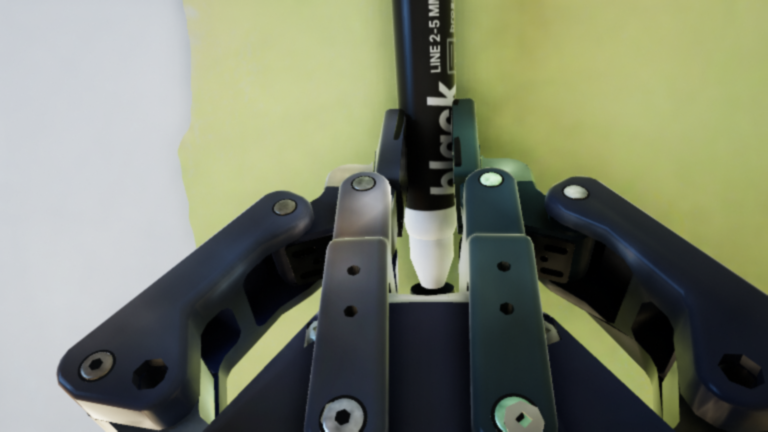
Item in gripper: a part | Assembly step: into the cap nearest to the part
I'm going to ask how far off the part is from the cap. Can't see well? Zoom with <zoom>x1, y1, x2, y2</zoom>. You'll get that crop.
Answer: <zoom>330, 140, 530, 340</zoom>
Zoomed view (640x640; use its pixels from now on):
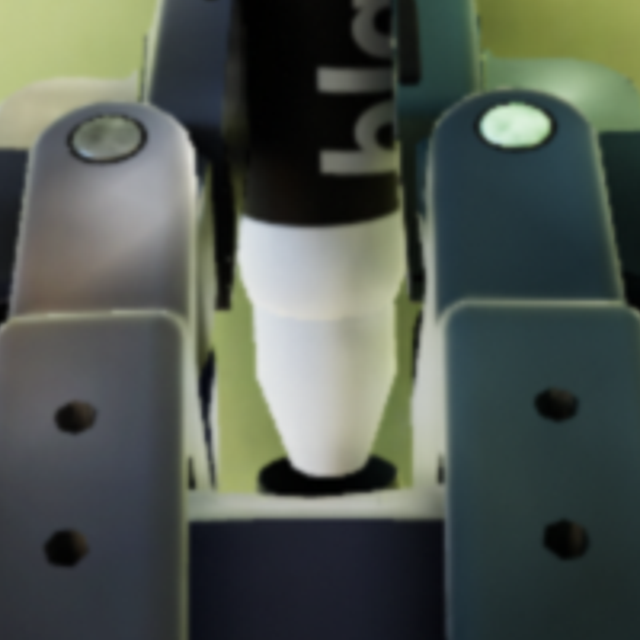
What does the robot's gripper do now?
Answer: Tilt the part's rear end 5 degrees away from the camera, pivoting on its leading end. Shift the part 1.6 mm toward the camera. Then slide it straight in.
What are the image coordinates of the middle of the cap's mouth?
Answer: [327, 476]
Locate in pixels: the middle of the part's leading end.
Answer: [329, 459]
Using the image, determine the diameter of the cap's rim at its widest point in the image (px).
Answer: 139
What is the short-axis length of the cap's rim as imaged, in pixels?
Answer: 51
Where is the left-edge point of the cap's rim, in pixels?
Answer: [257, 479]
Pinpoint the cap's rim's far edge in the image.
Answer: [326, 452]
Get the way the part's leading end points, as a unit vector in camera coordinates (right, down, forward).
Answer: [0.06, 0.95, 0.30]
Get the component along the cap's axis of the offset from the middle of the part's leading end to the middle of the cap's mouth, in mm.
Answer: 1.3
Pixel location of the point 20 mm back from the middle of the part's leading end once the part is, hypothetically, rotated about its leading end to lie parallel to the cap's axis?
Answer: [319, 277]
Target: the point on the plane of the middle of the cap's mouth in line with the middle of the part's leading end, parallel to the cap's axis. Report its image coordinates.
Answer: [329, 471]
